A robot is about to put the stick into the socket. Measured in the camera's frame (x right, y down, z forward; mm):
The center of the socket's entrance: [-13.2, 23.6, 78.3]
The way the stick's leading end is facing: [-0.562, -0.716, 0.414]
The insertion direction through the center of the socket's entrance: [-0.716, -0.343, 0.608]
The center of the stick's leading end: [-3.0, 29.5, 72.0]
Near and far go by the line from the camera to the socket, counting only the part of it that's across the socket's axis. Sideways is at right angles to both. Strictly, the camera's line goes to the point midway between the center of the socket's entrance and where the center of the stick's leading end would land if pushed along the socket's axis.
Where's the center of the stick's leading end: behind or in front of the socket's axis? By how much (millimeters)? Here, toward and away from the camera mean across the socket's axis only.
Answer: Behind, 2 mm

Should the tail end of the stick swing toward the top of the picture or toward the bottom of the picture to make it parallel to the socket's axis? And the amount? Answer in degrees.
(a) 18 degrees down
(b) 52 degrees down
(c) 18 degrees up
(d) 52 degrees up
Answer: c

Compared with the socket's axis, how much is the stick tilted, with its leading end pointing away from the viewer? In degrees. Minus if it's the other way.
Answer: -19
